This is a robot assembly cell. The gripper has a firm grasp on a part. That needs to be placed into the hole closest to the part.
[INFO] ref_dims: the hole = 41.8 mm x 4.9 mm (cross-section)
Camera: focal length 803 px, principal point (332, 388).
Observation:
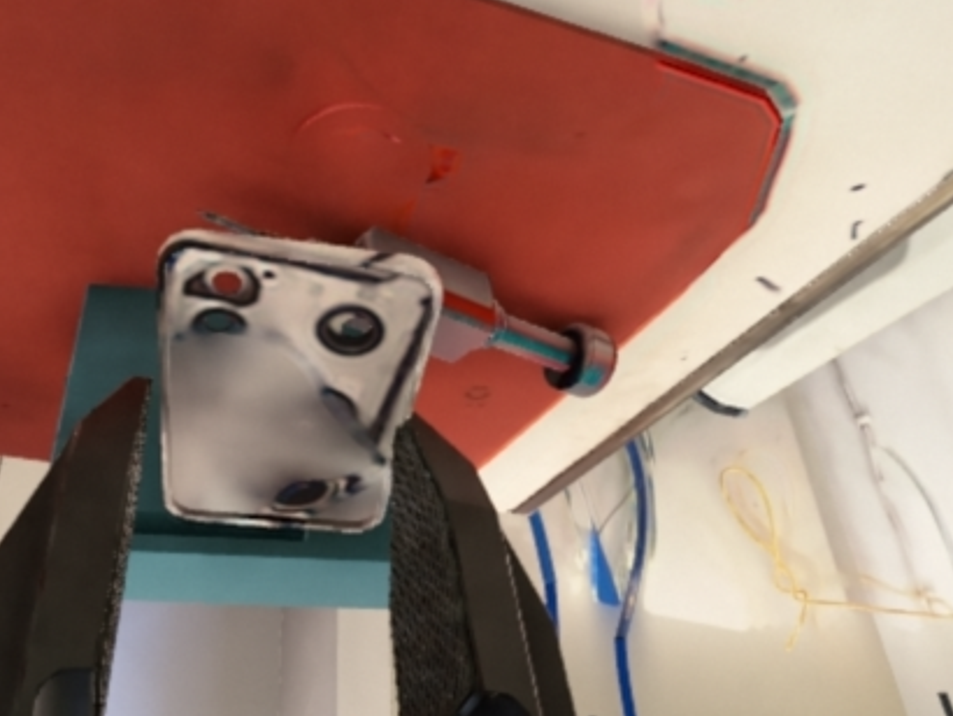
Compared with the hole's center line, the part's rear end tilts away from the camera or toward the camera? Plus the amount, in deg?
Away, 13.0 deg

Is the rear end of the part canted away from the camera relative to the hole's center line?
Yes

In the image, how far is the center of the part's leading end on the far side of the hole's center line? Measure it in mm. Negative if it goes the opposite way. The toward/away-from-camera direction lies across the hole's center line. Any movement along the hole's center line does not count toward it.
-4.8

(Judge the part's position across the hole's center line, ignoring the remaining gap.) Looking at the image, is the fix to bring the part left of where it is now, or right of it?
The fix is to bring it left.

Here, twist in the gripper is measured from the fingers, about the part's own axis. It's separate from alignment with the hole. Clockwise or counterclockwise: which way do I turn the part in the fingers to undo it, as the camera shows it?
counterclockwise

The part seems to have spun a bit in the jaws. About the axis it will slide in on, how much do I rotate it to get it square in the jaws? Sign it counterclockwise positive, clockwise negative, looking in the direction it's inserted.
2.6°

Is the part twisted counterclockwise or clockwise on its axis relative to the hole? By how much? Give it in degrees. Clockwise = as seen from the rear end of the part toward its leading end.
Clockwise, 1.1 deg

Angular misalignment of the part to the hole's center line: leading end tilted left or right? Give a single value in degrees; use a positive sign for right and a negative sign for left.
-2.3

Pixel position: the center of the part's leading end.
(273, 520)

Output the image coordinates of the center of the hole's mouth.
(205, 525)

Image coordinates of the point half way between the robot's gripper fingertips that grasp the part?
(285, 401)

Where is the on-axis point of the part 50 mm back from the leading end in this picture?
(299, 320)

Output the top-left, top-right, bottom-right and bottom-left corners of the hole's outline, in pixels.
(102, 509), (308, 519), (307, 541), (99, 532)

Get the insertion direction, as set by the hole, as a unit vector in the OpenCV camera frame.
[-0.10, 0.51, 0.85]

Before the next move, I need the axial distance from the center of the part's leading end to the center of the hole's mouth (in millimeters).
14.3 mm

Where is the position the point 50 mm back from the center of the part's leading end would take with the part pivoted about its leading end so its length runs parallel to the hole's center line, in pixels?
(287, 382)

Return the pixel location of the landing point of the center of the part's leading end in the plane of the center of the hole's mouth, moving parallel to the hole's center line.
(270, 547)
